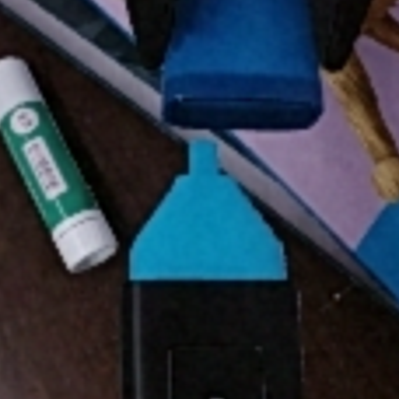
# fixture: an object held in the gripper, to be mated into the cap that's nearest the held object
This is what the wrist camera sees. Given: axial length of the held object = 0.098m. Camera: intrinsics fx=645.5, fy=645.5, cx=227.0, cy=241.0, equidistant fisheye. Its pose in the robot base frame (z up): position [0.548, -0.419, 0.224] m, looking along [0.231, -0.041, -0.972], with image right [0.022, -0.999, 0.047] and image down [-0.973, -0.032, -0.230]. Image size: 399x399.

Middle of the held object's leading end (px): (203, 139)
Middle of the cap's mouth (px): (243, 115)
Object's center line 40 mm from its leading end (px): (210, 385)
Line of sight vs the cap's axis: 67°
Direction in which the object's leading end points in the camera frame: [-0.04, -0.95, 0.30]
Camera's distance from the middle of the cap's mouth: 10.8 cm
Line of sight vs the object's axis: 63°
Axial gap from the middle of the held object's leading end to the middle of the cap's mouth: 0.0040 m
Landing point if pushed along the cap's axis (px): (202, 116)

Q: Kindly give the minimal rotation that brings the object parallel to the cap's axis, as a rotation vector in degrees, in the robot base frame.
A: [0, -5, 0]

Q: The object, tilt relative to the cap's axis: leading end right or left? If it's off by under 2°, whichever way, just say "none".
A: none

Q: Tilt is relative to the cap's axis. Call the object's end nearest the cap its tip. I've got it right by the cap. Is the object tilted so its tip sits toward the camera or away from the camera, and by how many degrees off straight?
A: Tip away from the camera, 5°

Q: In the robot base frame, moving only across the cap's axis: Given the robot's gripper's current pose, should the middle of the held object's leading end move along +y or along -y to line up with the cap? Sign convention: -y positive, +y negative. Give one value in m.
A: +0.0067

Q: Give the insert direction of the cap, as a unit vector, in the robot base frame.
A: [1.00, 0.06, 0.02]

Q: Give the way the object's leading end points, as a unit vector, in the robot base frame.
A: [1.00, 0.06, -0.08]

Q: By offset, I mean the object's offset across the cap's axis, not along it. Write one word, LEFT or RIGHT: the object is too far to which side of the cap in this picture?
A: LEFT

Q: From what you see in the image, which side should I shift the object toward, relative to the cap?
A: The right
